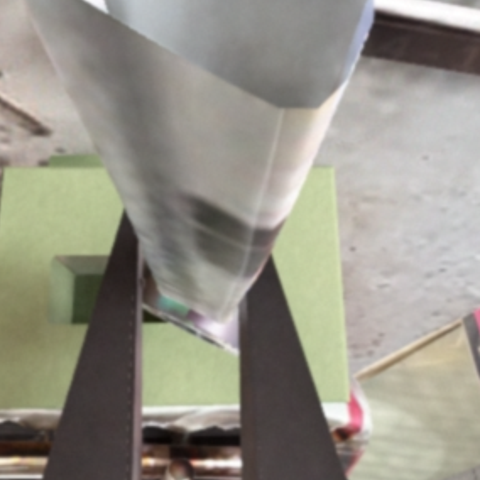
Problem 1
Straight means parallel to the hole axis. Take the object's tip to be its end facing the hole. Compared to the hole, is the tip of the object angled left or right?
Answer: Right.
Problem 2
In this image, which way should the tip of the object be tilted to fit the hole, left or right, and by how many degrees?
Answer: Left, 1.8 degrees
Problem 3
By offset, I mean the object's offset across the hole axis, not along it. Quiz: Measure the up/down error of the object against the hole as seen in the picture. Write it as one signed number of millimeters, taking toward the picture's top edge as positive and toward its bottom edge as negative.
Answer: -4.1 mm
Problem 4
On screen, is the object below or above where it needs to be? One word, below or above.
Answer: below
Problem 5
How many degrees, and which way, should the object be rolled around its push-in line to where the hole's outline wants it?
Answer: 26.7° counterclockwise.
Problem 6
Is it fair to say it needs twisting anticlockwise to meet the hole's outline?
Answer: Yes
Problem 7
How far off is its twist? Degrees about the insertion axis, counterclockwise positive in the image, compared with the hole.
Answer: -26.7
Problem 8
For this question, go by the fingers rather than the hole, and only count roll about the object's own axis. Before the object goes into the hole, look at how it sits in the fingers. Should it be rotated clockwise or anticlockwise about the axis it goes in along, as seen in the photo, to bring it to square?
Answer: It should be rotated anticlockwise.
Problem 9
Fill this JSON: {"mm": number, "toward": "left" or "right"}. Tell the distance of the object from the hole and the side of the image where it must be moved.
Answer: {"mm": 13.7, "toward": "left"}
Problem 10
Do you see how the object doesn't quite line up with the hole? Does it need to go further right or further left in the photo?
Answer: It needs to go further left.
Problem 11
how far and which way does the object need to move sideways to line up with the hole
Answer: 13.7 mm left
